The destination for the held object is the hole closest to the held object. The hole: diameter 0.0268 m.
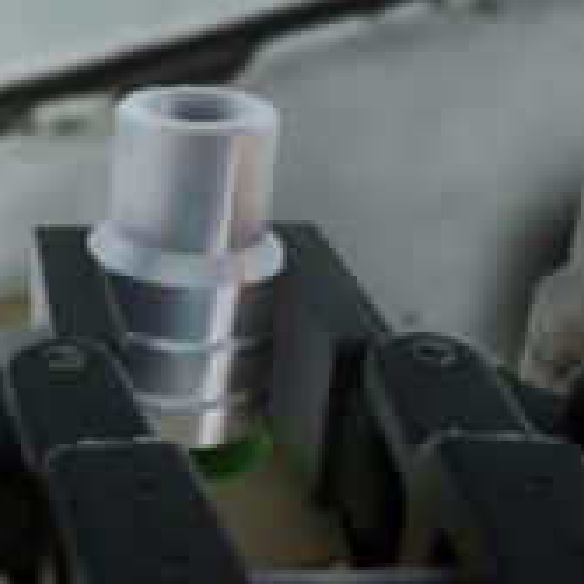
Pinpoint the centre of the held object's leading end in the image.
[172, 402]
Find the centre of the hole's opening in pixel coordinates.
[168, 428]
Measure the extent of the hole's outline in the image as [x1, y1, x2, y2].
[69, 380, 268, 482]
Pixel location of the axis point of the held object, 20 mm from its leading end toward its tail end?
[183, 269]
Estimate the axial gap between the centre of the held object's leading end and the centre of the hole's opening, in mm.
3
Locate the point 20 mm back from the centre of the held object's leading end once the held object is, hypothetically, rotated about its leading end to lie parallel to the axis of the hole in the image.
[182, 269]
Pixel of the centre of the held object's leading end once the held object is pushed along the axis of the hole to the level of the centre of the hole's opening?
[171, 418]
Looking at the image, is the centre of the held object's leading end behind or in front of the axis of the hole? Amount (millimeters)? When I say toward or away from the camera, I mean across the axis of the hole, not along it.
3 mm behind
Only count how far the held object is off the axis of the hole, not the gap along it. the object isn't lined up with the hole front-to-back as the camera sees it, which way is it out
back, away from the camera
